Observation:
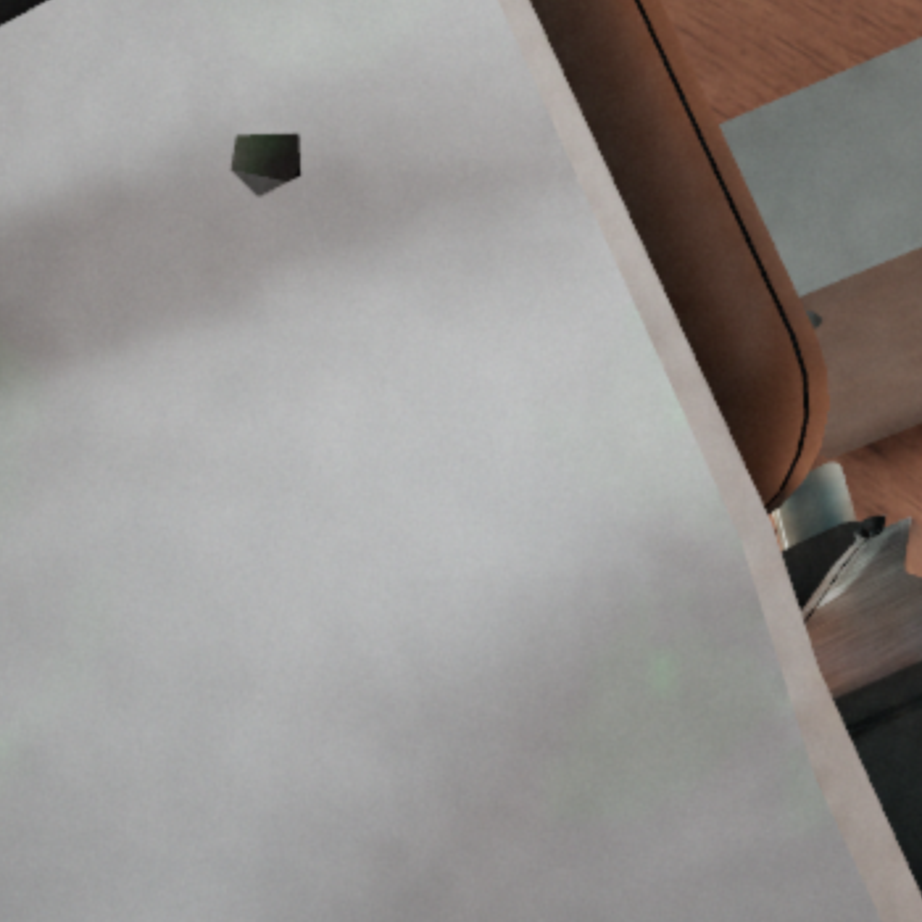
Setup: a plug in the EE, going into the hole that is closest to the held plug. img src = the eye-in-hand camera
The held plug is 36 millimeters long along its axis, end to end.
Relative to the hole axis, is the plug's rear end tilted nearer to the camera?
Yes
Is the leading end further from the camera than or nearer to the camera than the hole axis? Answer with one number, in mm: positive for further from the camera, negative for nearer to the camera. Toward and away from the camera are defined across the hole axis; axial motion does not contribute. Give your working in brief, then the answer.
Leading end at [804, 479], hole at [767, 335]
Gap along the axis ≈ 15.4 mm
Pushed straight in, it lands at [766, 344]
Its miss has a component of 7.7 px further from the camera
Scale that way ≈ 3.42 px/mm
Offset = 7.7 / 3.42 = 2.3 mm
Answer: 2.3
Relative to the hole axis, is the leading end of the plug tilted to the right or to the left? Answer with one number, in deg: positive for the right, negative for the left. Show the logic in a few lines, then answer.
Leading end at [804, 479]
10 mm back along its center line: [827, 564]
If it were straight, that would be at [829, 571]
The difference has a component of 0.1 px to the left
At about 9.96 px/mm, that's 0.1 / 9.96 = 0.0 mm
Its rear end leans asin(0.0 / 10) = 0° that way
Answer: 0
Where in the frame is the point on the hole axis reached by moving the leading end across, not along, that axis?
[805, 471]
